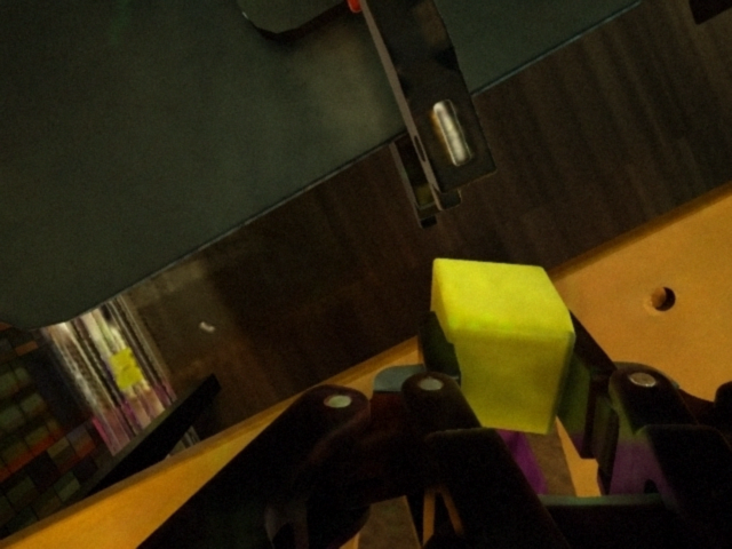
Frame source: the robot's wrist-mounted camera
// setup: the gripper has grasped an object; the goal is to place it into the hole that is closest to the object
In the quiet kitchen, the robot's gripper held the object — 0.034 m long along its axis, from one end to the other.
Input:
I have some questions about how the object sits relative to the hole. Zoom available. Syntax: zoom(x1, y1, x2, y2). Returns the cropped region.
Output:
zoom(290, 179, 660, 549)
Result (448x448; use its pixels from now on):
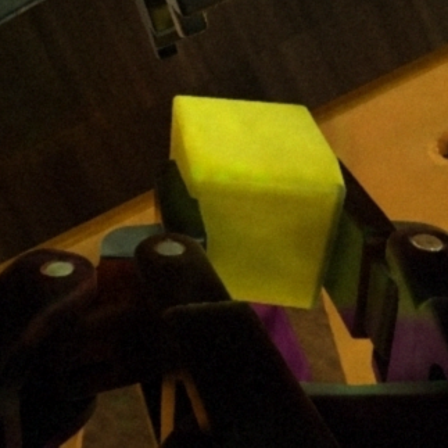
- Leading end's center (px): (236, 256)
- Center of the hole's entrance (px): (228, 344)
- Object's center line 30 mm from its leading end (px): (250, 153)
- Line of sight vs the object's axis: 44.7°
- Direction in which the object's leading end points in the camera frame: [0.01, 0.82, 0.58]
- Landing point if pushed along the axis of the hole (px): (229, 339)
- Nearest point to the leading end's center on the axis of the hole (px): (235, 261)
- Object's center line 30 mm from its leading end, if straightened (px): (245, 142)
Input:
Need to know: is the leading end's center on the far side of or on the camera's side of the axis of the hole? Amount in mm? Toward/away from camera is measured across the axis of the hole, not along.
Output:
Far side, 2 mm
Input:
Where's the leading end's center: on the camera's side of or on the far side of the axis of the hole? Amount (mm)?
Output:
Far side, 2 mm
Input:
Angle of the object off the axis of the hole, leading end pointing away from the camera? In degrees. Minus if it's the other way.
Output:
7.7
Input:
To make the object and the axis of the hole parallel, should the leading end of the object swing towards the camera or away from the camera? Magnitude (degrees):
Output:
Towards, 7.7°
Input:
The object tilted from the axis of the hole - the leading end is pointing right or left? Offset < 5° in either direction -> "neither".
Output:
neither
